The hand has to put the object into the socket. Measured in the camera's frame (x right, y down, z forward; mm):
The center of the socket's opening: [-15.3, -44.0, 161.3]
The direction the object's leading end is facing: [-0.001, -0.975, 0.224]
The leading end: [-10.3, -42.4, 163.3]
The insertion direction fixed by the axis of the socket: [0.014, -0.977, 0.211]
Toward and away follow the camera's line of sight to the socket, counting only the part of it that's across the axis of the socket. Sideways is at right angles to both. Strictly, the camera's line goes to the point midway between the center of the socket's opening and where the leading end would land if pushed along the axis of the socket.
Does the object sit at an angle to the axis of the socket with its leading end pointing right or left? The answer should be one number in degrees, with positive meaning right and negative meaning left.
-1
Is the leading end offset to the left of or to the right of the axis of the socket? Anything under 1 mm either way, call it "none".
Right
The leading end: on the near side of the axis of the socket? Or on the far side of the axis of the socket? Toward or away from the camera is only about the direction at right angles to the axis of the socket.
Far side
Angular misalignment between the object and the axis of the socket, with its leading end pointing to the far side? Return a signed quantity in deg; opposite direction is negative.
1
